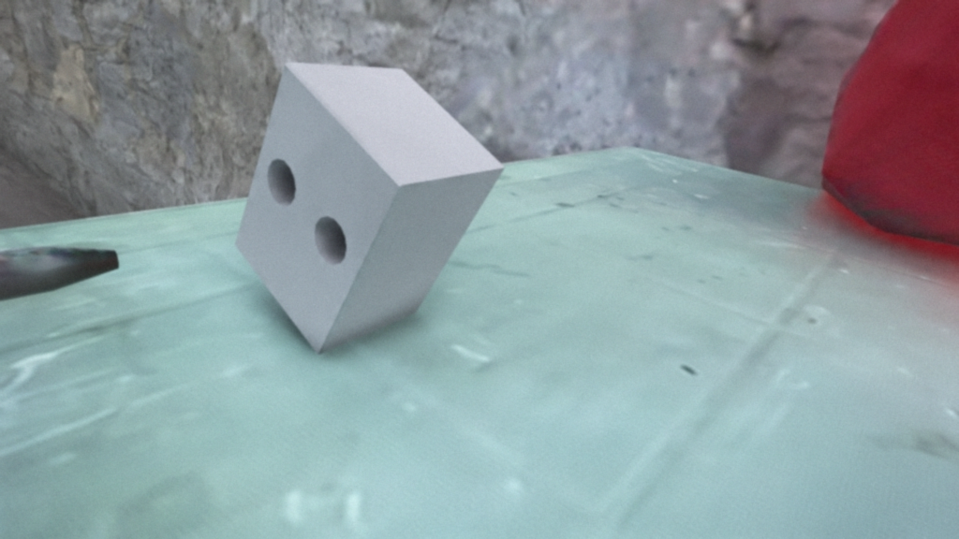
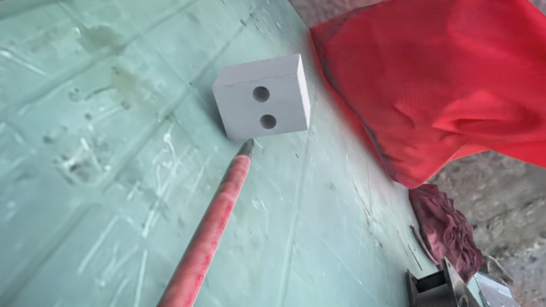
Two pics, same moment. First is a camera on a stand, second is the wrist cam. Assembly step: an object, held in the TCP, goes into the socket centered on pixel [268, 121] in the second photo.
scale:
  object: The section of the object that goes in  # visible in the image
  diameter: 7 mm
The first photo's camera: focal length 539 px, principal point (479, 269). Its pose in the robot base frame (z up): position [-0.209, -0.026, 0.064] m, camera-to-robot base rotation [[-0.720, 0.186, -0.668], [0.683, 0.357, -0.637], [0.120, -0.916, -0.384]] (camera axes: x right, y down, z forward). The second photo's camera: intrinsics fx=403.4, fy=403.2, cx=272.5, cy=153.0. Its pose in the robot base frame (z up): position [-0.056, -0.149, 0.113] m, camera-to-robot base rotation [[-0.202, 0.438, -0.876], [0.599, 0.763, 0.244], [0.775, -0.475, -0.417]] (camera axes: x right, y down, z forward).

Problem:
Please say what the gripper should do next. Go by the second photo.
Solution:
Tilt the object's rear end 4 degrees to the right and 6 degrees away from the viewer, pivoting on its leading end. Shift the object 6 mm to the right and 6 mm away from the viewer. Then guide it straight in.
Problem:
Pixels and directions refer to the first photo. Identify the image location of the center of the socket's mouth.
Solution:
(330, 240)
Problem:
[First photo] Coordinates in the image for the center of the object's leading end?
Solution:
(116, 259)
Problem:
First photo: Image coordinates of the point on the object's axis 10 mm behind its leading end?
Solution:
(29, 270)
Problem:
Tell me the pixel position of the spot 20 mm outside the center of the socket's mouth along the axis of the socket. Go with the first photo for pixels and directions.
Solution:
(226, 266)
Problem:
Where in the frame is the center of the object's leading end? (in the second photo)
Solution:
(251, 140)
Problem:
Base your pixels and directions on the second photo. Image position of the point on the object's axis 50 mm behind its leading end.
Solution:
(223, 199)
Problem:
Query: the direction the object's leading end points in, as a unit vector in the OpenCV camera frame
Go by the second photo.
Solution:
[0.15, -0.45, 0.88]
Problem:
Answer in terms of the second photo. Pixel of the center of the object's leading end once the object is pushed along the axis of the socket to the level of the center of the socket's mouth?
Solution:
(260, 109)
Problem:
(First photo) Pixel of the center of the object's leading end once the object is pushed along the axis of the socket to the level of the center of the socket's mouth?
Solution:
(301, 221)
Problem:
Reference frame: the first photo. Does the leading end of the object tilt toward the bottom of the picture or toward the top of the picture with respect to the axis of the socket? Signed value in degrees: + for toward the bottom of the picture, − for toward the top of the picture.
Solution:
5
